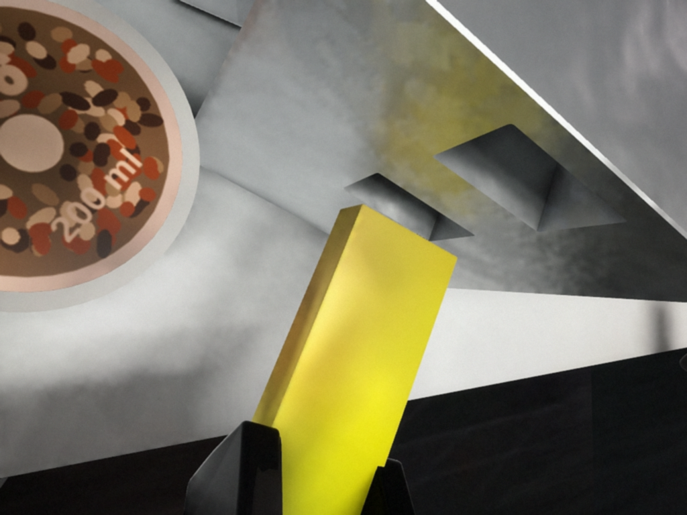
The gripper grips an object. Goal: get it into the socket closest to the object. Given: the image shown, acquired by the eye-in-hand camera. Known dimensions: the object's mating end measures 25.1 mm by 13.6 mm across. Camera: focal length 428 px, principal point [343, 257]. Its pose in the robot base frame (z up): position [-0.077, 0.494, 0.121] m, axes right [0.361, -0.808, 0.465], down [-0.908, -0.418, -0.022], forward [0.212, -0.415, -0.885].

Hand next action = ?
Twist the object 4° clockwise, as seen from its tail end. Then slide it straight in.
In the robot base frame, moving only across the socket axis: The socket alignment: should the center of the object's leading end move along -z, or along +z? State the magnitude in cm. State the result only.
0.0 cm
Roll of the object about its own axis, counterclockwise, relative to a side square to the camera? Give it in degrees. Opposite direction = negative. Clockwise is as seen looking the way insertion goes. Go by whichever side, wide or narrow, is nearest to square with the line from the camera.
-27
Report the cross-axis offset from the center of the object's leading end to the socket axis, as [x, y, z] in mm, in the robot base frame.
[0.0, -0.3, 0.1]
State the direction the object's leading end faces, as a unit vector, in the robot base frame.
[1.00, 0.00, 0.04]
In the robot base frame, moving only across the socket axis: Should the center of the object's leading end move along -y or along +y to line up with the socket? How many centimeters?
0.0 cm
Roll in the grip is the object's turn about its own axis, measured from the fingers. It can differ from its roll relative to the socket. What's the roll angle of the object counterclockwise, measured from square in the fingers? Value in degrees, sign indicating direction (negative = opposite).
5
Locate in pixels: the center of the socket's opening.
[407, 211]
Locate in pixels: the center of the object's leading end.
[398, 230]
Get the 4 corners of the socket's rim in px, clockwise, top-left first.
[339, 187], [378, 172], [477, 236], [429, 241]
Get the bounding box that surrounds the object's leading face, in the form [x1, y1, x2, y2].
[337, 198, 462, 255]
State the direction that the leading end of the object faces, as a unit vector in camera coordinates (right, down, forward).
[0.38, -0.91, 0.18]
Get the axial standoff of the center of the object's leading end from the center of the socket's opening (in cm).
0.5 cm
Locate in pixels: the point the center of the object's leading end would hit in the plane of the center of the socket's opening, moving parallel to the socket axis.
[406, 211]
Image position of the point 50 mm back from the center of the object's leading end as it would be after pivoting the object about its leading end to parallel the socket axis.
[310, 467]
